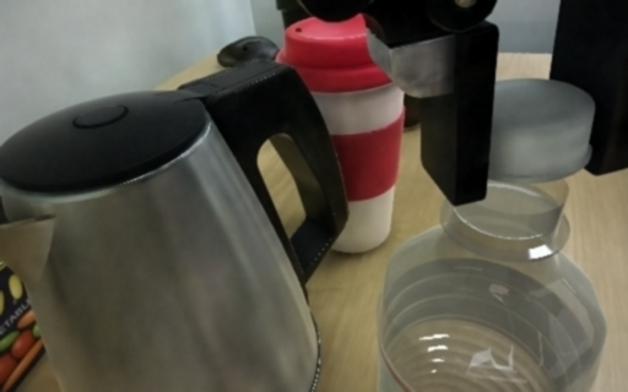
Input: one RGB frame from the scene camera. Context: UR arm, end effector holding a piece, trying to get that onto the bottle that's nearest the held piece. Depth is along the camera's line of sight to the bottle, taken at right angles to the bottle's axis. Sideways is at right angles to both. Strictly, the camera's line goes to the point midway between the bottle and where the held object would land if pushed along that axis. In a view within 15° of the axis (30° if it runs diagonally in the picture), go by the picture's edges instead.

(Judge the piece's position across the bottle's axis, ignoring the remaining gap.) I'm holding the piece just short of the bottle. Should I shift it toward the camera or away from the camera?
I should shift it toward the camera.

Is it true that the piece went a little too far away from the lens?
Yes

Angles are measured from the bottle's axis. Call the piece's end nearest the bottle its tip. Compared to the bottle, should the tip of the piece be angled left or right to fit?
Left.

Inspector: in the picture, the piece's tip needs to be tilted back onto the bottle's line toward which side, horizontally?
Left
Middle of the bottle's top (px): (504, 205)
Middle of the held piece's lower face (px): (516, 149)
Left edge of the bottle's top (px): (452, 195)
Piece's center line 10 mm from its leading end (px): (521, 109)
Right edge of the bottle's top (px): (562, 216)
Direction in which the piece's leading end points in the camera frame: [0.17, 0.81, 0.56]
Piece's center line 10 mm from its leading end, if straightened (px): (525, 109)
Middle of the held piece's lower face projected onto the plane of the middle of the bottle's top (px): (505, 200)
